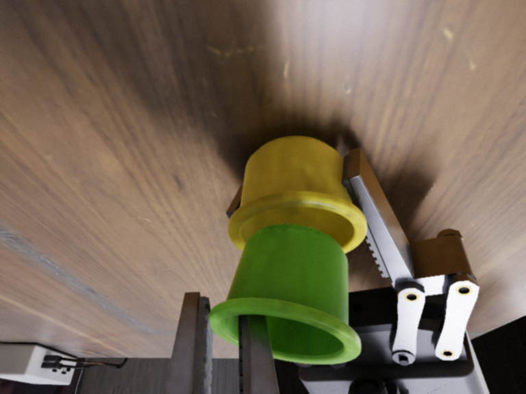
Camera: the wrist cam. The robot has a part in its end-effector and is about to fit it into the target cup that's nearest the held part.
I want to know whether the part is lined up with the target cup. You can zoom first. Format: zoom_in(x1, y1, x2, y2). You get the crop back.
zoom_in(170, 140, 400, 370)
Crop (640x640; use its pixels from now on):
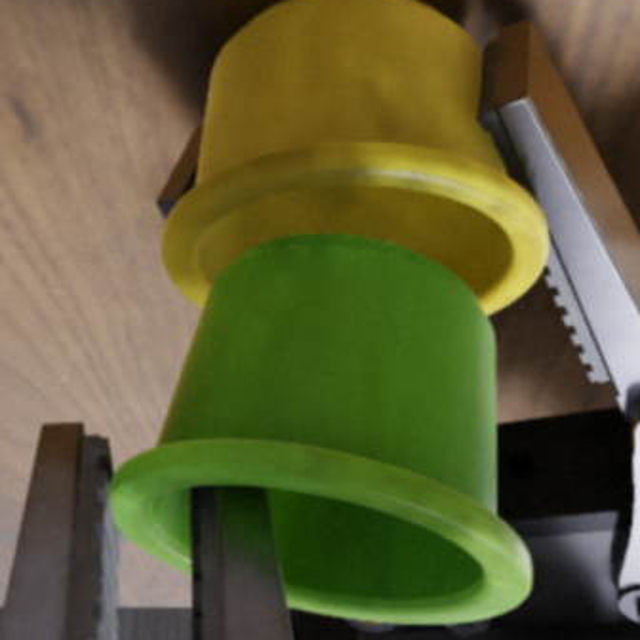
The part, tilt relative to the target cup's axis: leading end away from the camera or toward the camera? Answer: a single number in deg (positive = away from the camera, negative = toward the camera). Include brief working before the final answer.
If it were straight, the part would be seen about 66° from end-on
It's seen about 60° from end-on
Its back end leans 66 - 60 = 6° toward the camera, so its leading end points away from the camera
Answer: 6
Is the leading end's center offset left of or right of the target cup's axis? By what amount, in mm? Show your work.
Leading end at (351, 307), target cup at (351, 268)
Gap along the axis ≈ 6.1 mm
Pushed straight in, it lands at (349, 268)
Its miss has a component of 2.4 px left
Scale that way ≈ 7.02 px/mm
Offset = 2.4 / 7.02 = 0.3 mm
Answer: Left, 0.3 mm
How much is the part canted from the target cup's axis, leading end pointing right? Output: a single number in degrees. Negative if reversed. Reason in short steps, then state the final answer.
Leading end at (351, 307)
30 mm back along its center line: (316, 521)
If it were straight, that would be at (361, 532)
The difference has a component of 43.9 px left
At about 8.23 px/mm, that's 43.9 / 8.23 = 5.3 mm
Its back end leans asin(5.3 / 30) = 10° that way, so its leading end points right
Answer: 10
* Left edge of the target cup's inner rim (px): (194, 274)
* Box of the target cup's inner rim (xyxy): [196, 187, 513, 330]
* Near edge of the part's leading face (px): (350, 233)
